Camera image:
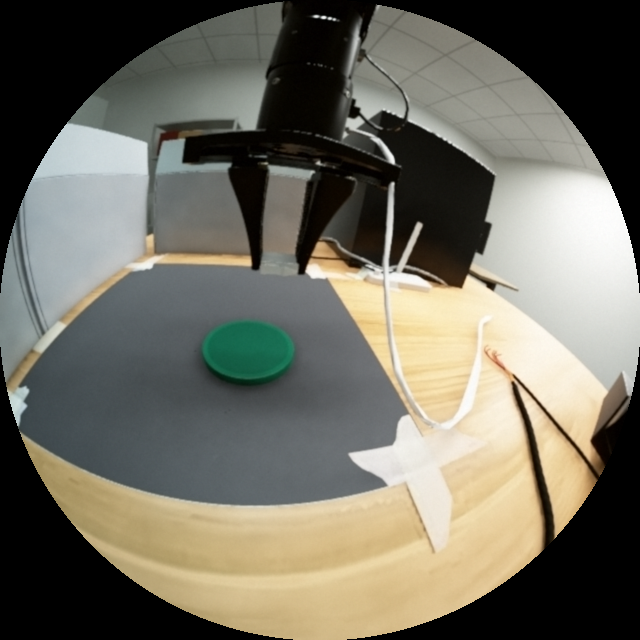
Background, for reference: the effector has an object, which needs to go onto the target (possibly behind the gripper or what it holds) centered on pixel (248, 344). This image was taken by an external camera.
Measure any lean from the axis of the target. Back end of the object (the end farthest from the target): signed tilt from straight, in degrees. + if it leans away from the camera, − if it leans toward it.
-3°

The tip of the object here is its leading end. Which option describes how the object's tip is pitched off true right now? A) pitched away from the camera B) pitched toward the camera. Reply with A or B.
A

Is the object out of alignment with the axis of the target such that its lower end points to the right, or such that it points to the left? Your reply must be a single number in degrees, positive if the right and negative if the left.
0

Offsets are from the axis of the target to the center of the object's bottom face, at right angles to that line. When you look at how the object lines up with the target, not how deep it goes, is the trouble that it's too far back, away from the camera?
No

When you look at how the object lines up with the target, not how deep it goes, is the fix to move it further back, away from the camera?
Yes
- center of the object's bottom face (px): [278, 268]
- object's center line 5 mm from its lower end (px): [279, 262]
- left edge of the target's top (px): [202, 342]
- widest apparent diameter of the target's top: 92 px
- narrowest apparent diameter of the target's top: 59 px
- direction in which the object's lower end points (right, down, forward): [-0.19, 0.82, 0.54]
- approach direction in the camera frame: [-0.18, 0.85, 0.49]
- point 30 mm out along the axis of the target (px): [248, 316]
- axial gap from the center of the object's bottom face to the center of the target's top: 76.1 mm
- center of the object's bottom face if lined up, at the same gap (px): [250, 264]
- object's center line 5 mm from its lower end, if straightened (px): [279, 262]
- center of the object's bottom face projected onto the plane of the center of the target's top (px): [271, 349]
